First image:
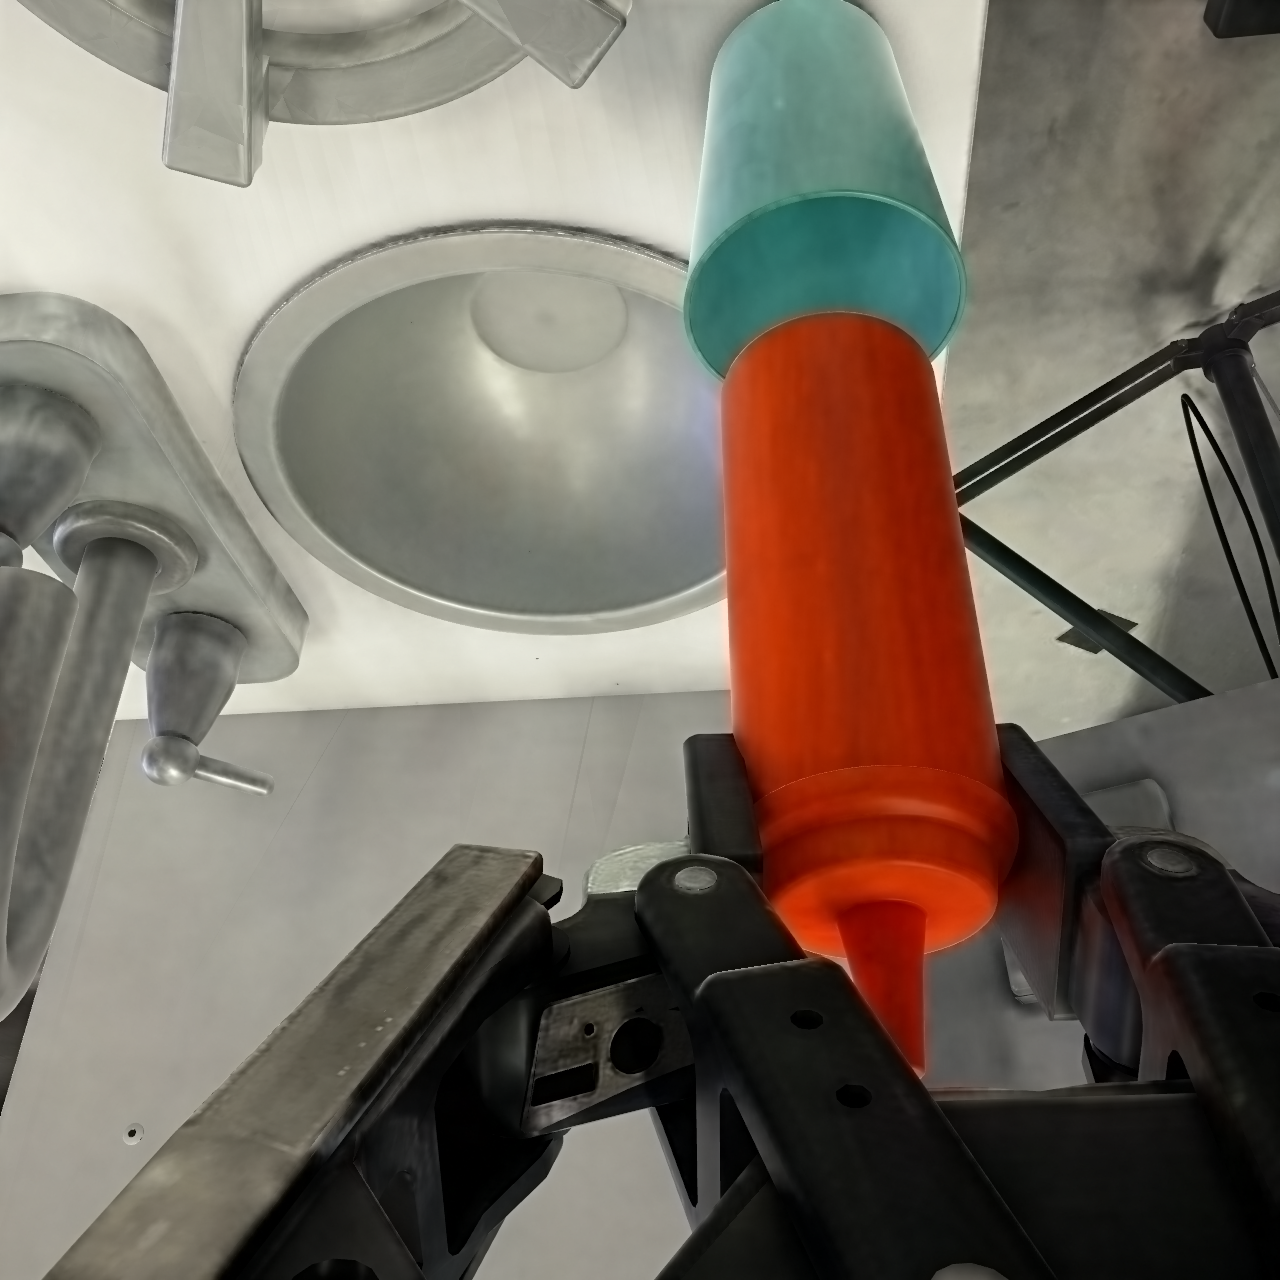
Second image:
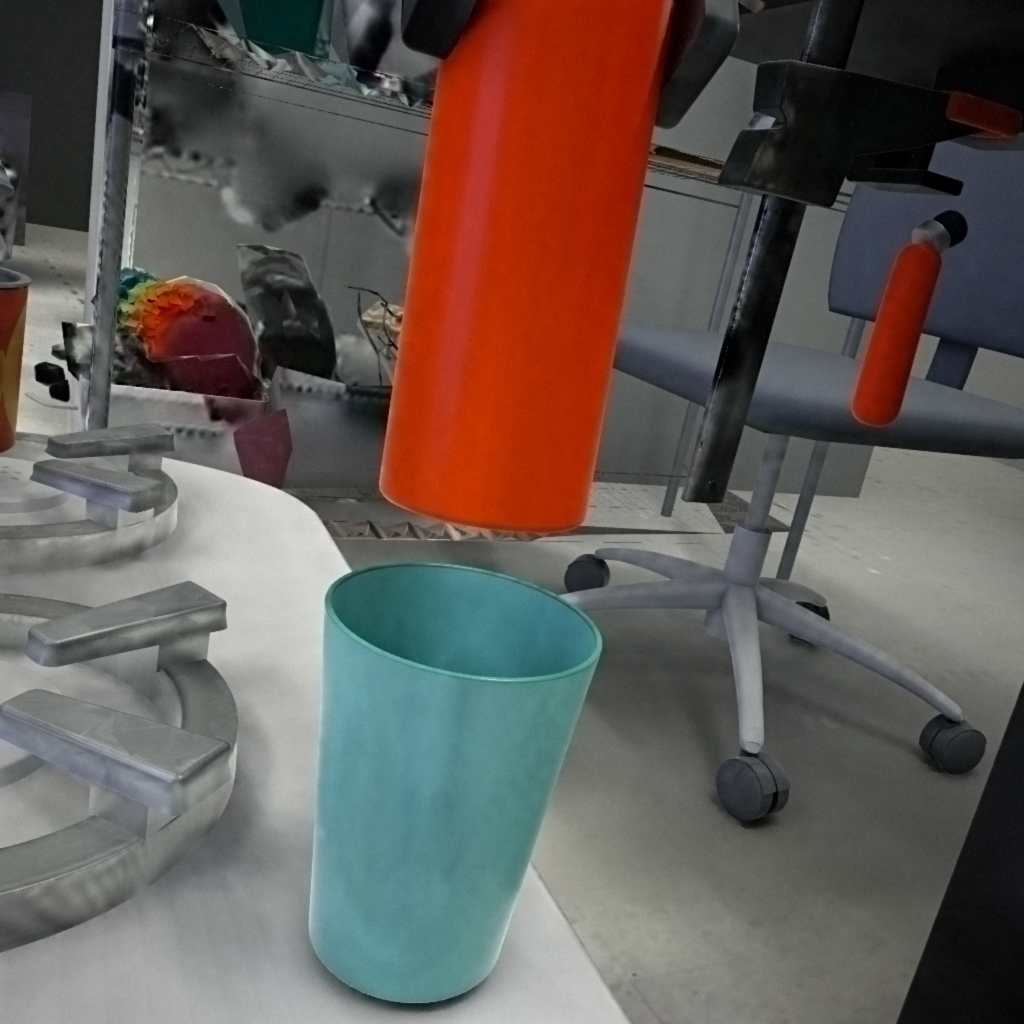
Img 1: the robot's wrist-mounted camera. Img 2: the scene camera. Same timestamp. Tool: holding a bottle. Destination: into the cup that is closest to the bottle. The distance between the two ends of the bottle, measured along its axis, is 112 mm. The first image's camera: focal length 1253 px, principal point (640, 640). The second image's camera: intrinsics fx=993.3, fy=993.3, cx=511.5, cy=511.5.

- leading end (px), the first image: (826, 394)
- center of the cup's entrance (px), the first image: (823, 310)
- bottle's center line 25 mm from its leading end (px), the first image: (837, 504)
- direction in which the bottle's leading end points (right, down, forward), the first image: [0.02, -0.79, 0.61]
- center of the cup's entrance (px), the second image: (465, 614)
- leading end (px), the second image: (482, 506)
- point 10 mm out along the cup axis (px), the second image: (476, 560)
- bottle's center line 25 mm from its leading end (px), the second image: (505, 357)
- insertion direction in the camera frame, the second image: [-0.19, 0.94, 0.28]
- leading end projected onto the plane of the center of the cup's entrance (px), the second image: (461, 614)
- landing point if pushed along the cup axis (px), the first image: (818, 311)
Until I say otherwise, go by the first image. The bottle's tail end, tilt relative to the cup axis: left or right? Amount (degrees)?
0 degrees
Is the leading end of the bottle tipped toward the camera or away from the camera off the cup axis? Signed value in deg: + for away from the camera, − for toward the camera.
4
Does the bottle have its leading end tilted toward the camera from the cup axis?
no
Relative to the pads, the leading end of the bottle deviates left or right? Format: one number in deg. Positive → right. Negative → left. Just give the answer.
3
